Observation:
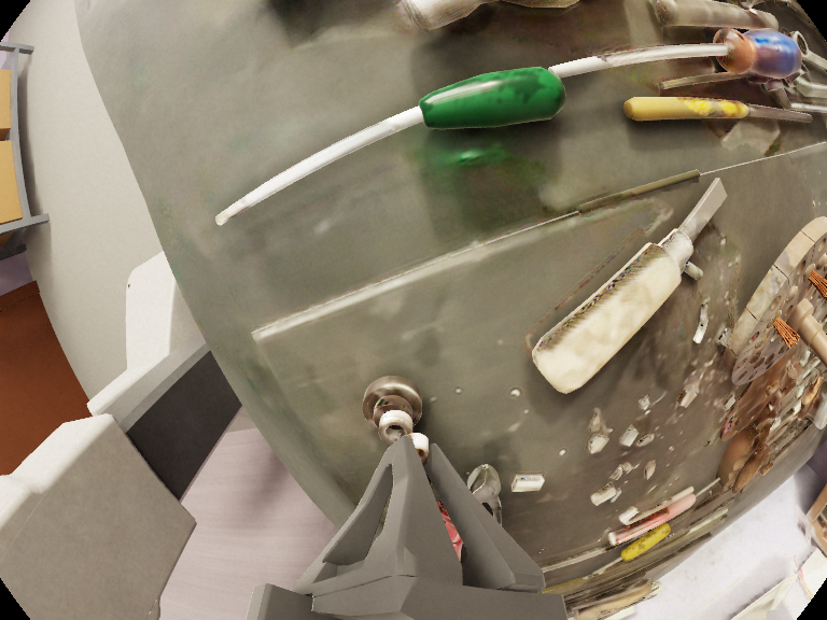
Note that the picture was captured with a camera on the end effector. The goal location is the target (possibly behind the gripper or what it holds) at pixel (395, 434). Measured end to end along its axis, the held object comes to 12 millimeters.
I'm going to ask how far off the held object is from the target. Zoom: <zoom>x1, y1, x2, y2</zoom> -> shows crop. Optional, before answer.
<zoom>330, 340, 470, 480</zoom>
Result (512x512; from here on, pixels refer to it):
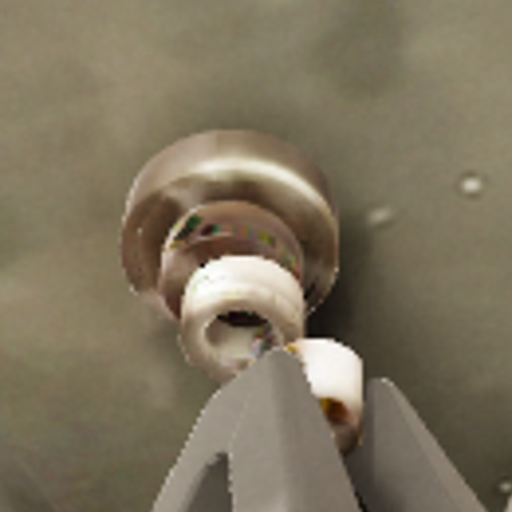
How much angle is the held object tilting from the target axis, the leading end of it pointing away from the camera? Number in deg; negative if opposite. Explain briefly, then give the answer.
Leading end at (316,363)
10 mm back along its center line: (312,428)
If it were straight, that would be at (316,419)
The difference has a component of 10.3 px away from the camera
At about 5.86 px/mm, that's 10.3 / 5.86 = 1.8 mm
Its rear end leans asin(1.8 / 10) = 10° that way, so its leading end points towards the camera
So: -10
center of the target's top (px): (240,344)
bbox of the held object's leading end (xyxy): [271, 334, 362, 390]
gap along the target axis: 3.7 mm
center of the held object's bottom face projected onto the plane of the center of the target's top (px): (316,343)
